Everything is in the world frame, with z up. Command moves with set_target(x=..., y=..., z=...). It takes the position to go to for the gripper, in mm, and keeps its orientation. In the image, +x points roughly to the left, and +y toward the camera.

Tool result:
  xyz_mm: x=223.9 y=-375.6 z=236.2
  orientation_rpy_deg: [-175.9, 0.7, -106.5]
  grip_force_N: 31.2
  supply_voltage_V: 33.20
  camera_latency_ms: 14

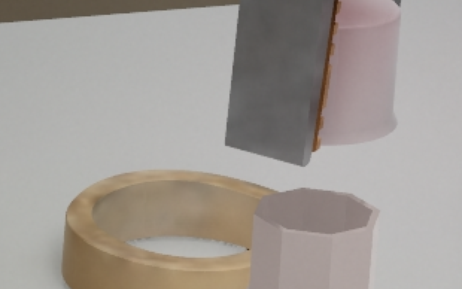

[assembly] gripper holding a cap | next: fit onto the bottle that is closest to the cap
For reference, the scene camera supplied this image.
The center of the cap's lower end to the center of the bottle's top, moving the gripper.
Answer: set_target(x=221.9, y=-375.2, z=217.2)

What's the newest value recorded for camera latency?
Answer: 14 ms

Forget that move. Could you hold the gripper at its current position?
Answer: set_target(x=223.9, y=-375.6, z=236.2)
